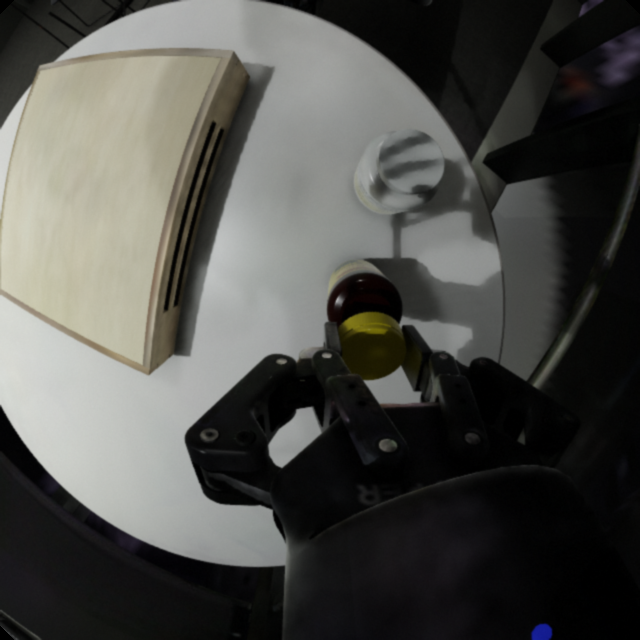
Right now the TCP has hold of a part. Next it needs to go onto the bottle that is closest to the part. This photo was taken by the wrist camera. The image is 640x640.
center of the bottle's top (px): [368, 320]
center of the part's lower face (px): [368, 339]
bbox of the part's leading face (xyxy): [333, 311, 402, 364]
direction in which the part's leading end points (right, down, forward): [-0.01, -0.60, 0.80]
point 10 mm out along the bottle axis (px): [370, 325]
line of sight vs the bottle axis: 18°
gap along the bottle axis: 8.9 mm
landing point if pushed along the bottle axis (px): [366, 334]
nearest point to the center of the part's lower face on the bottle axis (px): [370, 324]
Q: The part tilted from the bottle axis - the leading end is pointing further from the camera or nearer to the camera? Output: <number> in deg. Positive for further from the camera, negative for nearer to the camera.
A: -19
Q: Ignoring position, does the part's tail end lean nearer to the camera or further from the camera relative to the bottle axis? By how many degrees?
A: 19° further
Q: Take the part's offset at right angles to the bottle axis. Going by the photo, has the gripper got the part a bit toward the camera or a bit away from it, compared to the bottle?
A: A bit away from the camera, 8.3 mm.
